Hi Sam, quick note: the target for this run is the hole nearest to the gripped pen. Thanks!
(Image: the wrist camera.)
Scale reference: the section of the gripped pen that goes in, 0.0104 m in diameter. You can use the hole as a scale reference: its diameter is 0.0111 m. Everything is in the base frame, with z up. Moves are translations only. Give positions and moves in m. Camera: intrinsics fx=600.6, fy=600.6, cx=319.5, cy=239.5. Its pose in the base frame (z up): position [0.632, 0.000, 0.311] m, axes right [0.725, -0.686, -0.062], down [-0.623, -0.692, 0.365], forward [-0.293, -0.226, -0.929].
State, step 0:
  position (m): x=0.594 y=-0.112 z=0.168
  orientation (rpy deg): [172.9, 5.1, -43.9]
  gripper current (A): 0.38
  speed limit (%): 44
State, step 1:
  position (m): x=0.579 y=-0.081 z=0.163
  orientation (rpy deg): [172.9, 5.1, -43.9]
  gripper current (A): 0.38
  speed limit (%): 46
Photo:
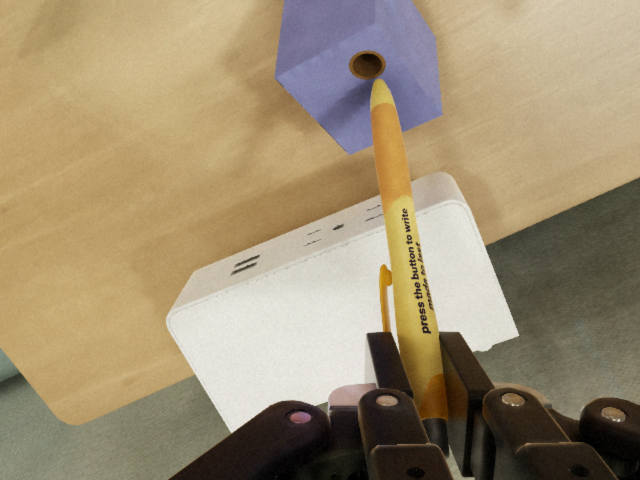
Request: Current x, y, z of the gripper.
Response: x=0.579 y=-0.081 z=0.163
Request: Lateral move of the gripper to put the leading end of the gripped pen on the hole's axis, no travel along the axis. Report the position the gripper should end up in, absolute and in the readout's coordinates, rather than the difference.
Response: x=0.579 y=-0.075 z=0.166
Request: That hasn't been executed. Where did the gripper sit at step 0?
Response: x=0.594 y=-0.112 z=0.168
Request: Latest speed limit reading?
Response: 46%
